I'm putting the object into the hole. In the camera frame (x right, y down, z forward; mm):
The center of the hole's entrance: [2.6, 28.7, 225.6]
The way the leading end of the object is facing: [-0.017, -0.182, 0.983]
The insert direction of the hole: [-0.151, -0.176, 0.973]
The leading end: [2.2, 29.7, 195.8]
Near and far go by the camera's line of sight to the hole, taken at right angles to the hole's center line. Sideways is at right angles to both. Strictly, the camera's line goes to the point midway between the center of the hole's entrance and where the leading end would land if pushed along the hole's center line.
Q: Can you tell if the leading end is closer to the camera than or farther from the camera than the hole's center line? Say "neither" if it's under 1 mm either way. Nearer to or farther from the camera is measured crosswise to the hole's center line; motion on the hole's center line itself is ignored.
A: closer

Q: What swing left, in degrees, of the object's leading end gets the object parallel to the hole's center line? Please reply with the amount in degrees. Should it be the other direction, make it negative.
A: 7

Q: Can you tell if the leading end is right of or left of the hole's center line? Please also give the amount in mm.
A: 2.4 mm left
